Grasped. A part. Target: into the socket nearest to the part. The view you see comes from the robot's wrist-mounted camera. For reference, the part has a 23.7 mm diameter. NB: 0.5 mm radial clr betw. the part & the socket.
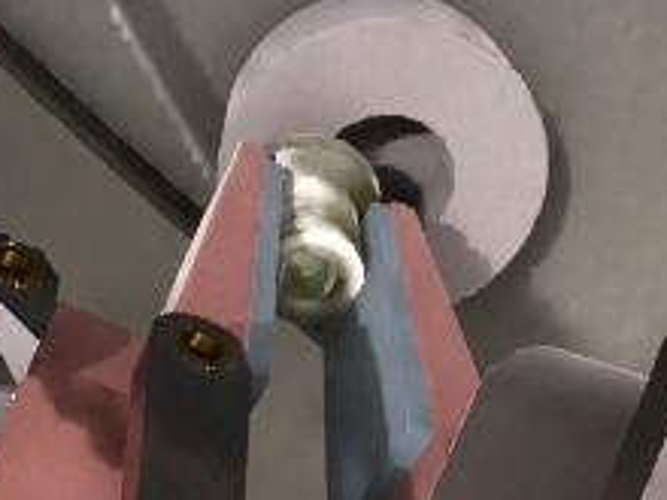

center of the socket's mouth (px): (385, 180)
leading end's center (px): (307, 198)
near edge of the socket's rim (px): (377, 114)
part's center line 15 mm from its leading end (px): (307, 238)
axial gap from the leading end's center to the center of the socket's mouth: 8.9 mm
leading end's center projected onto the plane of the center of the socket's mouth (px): (306, 177)
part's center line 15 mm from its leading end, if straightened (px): (308, 237)
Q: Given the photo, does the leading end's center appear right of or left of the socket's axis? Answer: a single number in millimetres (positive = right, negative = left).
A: -13.7
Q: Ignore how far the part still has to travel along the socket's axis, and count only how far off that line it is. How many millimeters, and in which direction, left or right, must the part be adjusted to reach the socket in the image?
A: 13.7 mm, right
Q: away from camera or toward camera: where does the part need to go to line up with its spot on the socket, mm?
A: away from camera, 2.5 mm
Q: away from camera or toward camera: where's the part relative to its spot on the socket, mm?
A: toward camera, 2.5 mm
